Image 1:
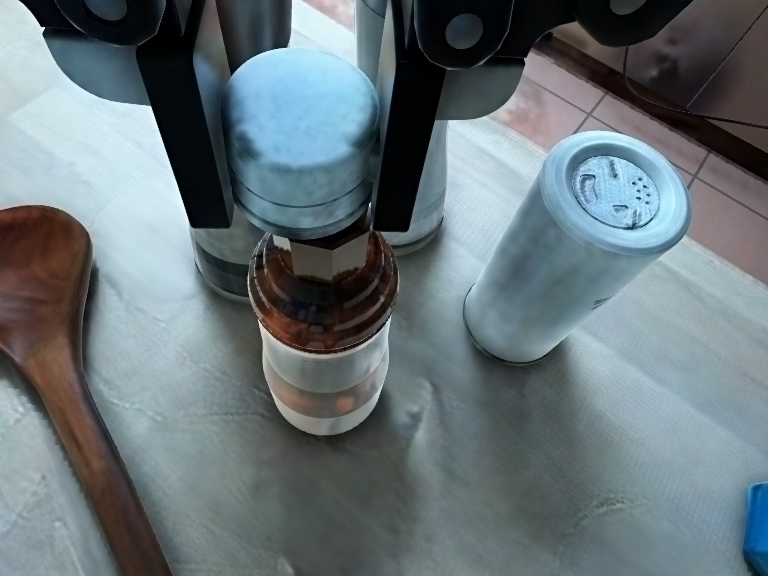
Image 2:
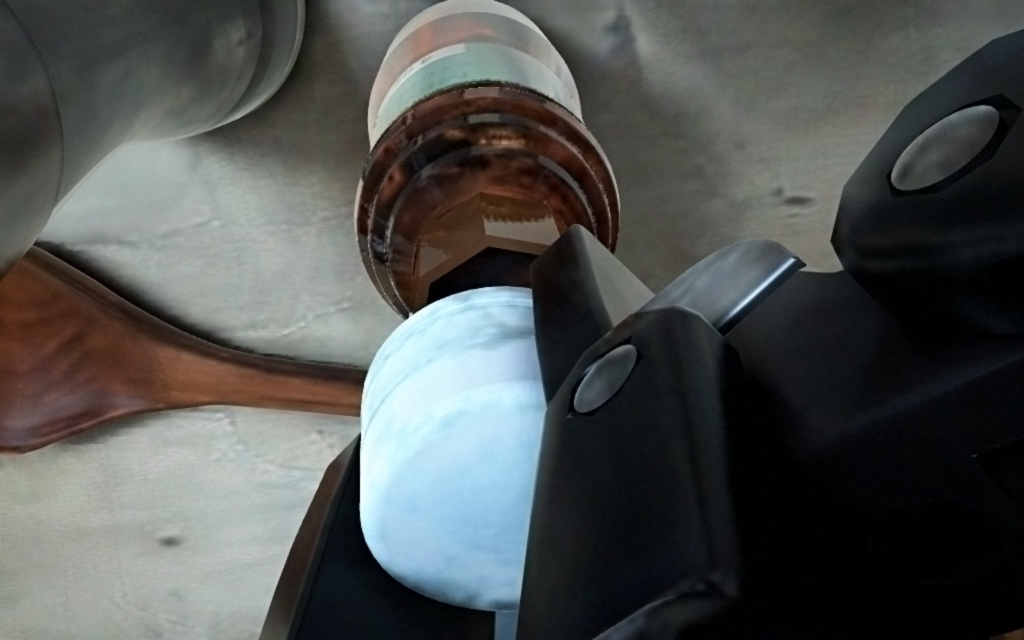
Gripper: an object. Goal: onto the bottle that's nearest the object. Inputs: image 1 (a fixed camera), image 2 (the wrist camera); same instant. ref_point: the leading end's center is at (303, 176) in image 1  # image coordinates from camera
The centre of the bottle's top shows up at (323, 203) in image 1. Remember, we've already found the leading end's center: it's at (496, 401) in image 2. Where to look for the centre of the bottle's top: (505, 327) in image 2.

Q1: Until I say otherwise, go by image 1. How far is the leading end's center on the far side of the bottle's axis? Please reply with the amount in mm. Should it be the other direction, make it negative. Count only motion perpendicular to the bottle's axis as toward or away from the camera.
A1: -1.1

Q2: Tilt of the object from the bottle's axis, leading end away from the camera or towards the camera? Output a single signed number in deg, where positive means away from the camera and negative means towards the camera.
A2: 2.3

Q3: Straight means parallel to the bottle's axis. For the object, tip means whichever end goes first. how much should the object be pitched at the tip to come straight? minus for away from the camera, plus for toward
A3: +2.3°
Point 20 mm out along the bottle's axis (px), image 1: (322, 141)
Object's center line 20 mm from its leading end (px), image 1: (300, 105)
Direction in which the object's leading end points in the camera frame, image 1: [-0.11, 0.40, 0.91]
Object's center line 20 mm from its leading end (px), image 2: (519, 523)
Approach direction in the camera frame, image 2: [-0.08, -0.45, 0.89]
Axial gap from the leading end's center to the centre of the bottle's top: 11.0 mm
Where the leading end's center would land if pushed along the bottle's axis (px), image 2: (491, 354)
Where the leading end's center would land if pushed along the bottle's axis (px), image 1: (305, 207)
